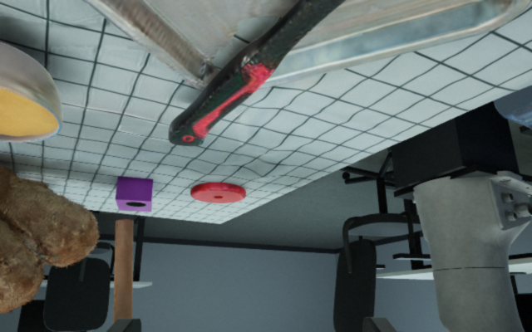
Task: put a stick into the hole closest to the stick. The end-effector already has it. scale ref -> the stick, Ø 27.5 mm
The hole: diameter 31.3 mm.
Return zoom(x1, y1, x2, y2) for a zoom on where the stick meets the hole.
zoom(90, 190, 190, 290)
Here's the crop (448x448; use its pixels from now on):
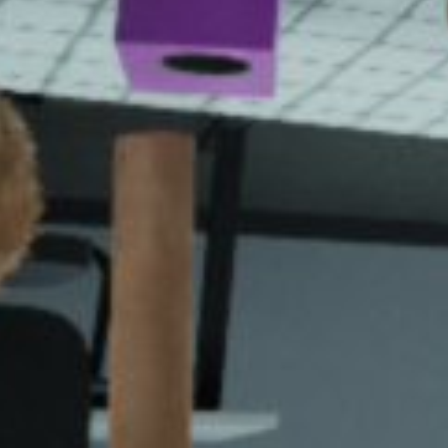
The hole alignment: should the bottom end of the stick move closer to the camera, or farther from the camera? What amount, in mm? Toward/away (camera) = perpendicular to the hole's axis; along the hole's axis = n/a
Can't tell exactly from this view: somewhere between 24 mm closer and 1 mm farther. I'd look again from closer, or from another side.
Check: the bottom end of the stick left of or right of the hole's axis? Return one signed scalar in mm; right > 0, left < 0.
-15
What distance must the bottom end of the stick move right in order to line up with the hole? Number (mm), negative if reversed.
15
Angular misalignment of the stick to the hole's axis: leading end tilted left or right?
left
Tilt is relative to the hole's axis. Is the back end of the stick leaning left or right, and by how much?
Right, 5°
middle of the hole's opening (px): [206, 64]
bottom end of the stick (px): [154, 136]
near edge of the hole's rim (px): [207, 54]
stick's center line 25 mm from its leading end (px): [153, 205]
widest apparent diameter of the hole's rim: 89 px
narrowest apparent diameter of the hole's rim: 20 px
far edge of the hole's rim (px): [204, 73]
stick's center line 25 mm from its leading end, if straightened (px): [147, 205]
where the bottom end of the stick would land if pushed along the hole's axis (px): [162, 68]
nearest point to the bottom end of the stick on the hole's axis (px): [199, 132]
